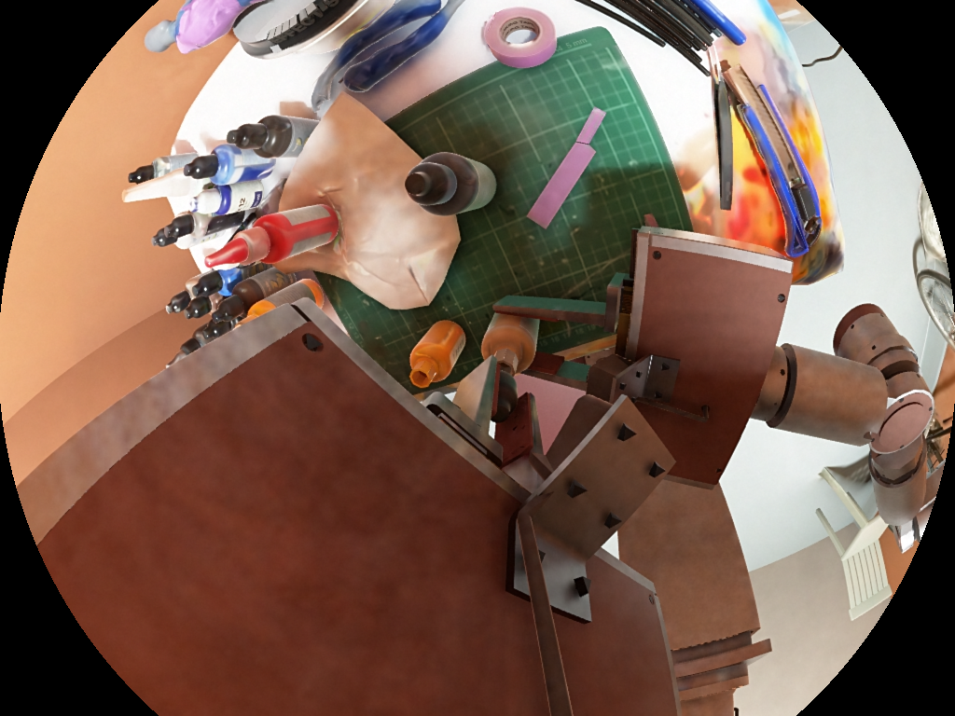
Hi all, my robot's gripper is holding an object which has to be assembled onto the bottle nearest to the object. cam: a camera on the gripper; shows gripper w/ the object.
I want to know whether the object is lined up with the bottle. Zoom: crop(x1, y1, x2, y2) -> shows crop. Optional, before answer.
crop(460, 350, 560, 450)
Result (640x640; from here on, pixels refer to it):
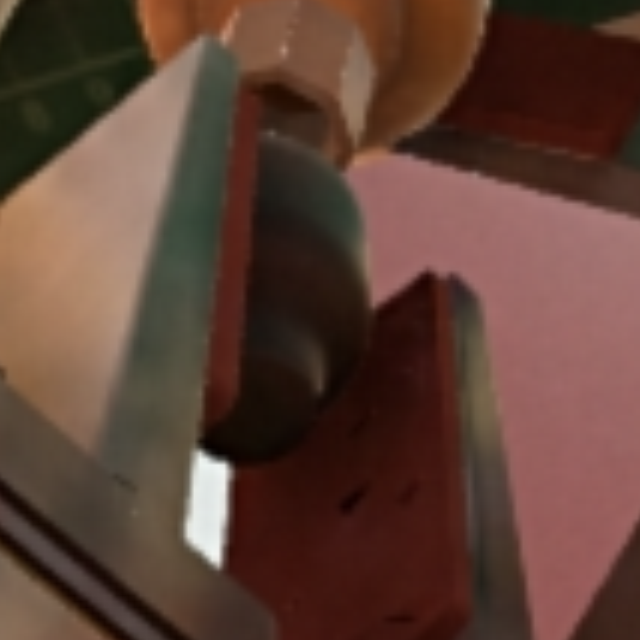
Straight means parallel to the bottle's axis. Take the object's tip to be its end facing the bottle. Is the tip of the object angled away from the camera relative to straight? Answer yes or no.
yes
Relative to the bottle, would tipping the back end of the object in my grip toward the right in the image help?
No
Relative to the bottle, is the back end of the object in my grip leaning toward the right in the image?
Yes
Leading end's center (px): (244, 238)
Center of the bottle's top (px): (270, 141)
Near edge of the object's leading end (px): (272, 130)
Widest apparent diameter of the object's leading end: 242 px
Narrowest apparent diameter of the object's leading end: 214 px
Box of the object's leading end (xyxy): [124, 128, 365, 342]
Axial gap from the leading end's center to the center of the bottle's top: 15.8 mm
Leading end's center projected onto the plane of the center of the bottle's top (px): (273, 138)
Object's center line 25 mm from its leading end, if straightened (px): (188, 431)
